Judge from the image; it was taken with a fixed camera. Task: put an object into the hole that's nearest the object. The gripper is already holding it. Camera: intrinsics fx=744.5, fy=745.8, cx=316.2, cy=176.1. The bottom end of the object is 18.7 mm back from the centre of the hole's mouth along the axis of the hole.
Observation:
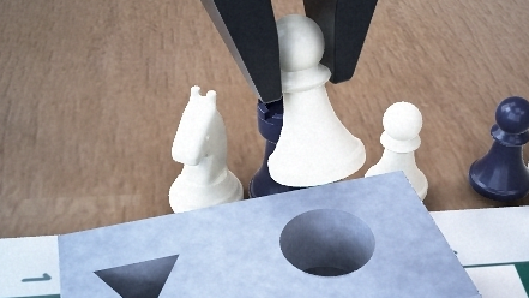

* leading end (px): (318, 168)
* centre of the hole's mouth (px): (327, 241)
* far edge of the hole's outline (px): (328, 208)
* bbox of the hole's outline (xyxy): [279, 208, 375, 276]
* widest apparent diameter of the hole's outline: 96 px
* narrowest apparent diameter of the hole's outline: 67 px
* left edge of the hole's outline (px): (279, 239)
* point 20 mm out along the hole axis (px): (330, 171)
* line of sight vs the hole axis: 45.4°
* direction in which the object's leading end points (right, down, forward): [0.17, 0.90, 0.40]
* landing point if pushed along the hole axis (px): (316, 232)
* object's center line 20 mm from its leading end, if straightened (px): (320, 87)
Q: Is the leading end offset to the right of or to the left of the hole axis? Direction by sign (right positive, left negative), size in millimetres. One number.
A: -2
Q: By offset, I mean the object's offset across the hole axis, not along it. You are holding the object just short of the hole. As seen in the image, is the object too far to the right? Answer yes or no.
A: No
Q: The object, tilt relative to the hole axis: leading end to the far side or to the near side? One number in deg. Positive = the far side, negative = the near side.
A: -15.6
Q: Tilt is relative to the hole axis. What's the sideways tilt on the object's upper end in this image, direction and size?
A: Left, 11.5°
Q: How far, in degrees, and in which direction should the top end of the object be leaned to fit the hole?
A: 11.5° to the right
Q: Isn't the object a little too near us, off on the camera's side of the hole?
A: No
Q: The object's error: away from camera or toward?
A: Away from the camera.
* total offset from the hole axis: 4 mm
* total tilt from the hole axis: 19.3°
